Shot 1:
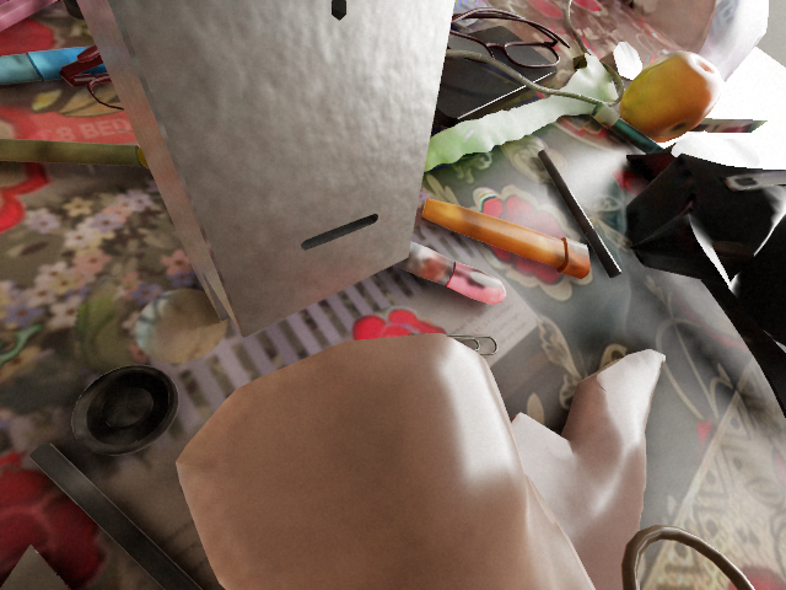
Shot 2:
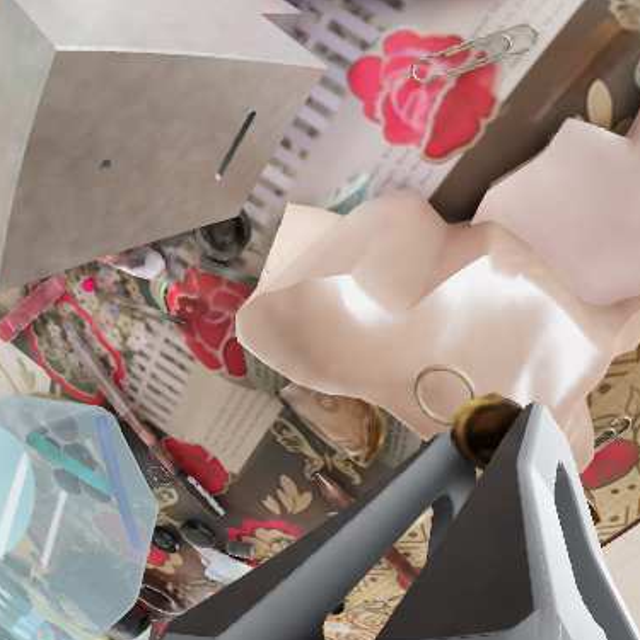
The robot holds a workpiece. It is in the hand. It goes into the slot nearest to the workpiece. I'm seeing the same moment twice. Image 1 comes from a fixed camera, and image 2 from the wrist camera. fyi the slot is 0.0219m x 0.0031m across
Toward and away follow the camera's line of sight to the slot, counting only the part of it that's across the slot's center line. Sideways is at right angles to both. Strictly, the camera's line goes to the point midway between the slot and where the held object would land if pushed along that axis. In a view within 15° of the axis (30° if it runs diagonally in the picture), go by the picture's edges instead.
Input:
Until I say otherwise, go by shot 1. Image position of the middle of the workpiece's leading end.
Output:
[627, 544]
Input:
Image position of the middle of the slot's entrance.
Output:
[342, 231]
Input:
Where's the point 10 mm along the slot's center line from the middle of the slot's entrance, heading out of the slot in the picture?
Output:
[366, 254]
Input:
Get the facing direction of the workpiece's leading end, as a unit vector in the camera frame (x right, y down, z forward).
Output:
[-0.67, -0.57, 0.47]
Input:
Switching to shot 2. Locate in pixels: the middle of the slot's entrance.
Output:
[234, 146]
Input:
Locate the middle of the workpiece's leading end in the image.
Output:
[420, 373]
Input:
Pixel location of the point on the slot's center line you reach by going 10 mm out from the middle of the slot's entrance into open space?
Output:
[259, 170]
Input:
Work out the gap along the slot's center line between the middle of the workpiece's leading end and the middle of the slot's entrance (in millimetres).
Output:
72 mm
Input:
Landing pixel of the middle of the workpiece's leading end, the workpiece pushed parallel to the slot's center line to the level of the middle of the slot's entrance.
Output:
[209, 173]
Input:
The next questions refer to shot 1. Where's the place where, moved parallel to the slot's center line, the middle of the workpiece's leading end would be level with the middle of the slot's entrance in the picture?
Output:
[311, 225]
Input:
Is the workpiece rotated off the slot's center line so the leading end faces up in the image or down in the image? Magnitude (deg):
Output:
down, 4°
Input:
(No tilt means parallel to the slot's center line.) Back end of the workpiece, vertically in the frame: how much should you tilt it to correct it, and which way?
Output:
4°, down
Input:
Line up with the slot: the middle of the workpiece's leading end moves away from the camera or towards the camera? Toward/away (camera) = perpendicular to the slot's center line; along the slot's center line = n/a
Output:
away
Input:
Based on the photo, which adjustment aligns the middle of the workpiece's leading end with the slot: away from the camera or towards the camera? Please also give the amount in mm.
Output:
away, 8 mm
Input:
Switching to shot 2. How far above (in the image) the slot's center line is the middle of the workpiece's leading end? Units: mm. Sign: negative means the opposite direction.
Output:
-9
